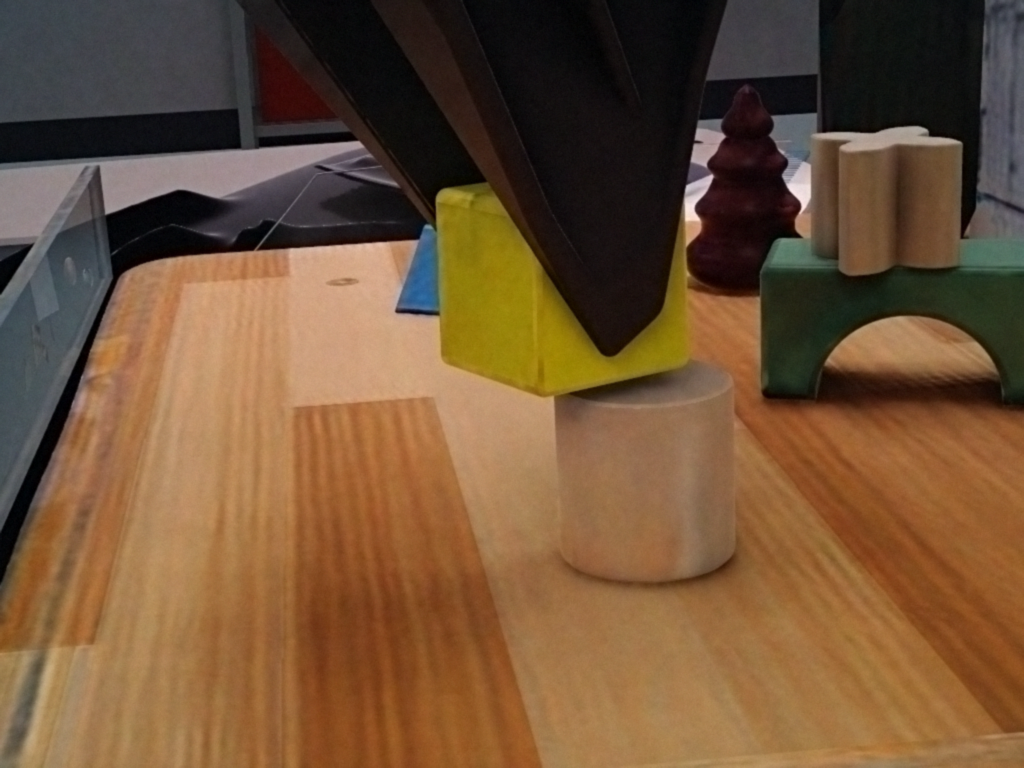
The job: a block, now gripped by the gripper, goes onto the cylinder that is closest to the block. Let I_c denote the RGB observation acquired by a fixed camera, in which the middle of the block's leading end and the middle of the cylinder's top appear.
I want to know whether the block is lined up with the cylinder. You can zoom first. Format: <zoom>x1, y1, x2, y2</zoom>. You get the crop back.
<zoom>220, 110, 820, 710</zoom>
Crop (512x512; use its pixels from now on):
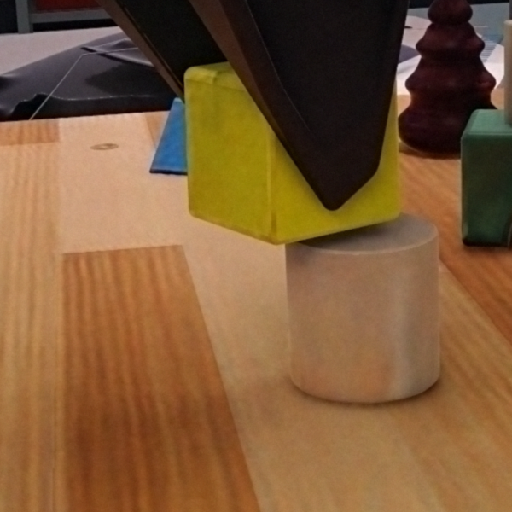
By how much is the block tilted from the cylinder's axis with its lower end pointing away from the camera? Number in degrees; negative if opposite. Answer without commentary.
-1
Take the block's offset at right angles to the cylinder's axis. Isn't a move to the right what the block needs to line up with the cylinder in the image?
Yes
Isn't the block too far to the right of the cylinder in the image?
No
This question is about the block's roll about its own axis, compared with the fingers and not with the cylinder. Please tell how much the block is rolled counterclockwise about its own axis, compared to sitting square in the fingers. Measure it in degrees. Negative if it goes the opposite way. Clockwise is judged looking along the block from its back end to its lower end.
+5
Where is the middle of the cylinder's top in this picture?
[361, 228]
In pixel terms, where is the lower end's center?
[293, 218]
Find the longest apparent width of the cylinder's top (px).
153
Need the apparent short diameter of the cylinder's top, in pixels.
43
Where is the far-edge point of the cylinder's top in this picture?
[358, 208]
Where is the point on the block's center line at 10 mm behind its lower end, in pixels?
[291, 167]
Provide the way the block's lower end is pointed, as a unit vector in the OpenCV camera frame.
[0.05, 0.97, 0.26]
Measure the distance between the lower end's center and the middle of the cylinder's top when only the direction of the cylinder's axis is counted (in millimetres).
2
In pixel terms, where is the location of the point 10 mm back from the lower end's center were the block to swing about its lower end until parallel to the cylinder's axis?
[291, 167]
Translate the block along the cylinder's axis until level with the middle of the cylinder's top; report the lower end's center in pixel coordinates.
[293, 229]
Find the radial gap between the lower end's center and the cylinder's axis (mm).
13
